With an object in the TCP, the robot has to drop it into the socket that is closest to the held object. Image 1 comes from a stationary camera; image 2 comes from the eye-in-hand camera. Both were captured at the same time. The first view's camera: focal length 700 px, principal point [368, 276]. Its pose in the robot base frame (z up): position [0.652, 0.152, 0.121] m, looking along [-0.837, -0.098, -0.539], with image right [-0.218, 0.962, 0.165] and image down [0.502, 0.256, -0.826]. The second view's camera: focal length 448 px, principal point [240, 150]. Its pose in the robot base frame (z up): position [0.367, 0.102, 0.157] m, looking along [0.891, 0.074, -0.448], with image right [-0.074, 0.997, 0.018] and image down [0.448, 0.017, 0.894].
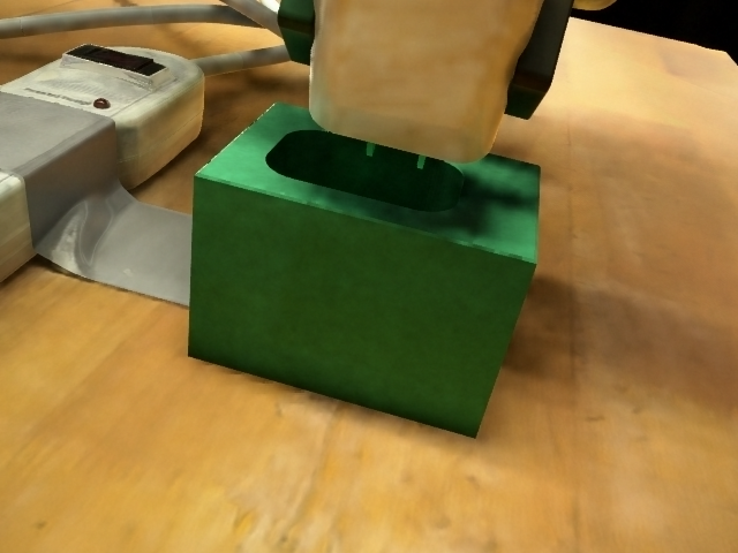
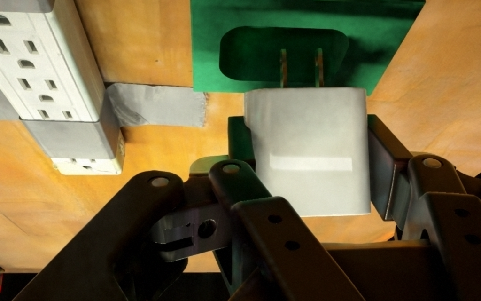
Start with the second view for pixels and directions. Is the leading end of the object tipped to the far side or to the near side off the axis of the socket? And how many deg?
near side, 23°
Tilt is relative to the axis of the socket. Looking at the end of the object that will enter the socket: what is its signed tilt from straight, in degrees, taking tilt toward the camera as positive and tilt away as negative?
23°
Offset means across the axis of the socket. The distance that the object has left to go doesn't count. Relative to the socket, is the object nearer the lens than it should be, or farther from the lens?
Nearer
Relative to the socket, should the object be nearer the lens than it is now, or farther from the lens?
Farther
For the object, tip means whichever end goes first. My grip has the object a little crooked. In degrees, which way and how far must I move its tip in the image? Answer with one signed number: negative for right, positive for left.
3°
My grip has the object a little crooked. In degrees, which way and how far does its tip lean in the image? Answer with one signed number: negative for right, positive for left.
-3°
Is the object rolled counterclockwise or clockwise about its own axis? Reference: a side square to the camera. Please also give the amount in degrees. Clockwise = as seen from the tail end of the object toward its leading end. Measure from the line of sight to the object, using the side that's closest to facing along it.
clockwise, 11°
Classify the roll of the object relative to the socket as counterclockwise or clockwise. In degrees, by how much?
counterclockwise, 2°
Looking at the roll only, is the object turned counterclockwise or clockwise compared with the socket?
counterclockwise
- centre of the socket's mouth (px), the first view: [367, 167]
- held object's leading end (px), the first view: [396, 156]
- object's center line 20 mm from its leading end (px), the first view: [408, 94]
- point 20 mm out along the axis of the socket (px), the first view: [382, 86]
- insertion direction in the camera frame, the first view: [-0.17, 0.83, 0.54]
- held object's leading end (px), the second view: [300, 49]
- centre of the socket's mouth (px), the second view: [282, 56]
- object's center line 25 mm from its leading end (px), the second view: [302, 119]
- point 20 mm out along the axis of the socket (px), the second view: [285, 102]
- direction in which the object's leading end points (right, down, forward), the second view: [-0.03, -1.00, 0.05]
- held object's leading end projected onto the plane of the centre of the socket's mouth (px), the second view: [300, 45]
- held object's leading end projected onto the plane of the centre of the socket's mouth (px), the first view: [394, 162]
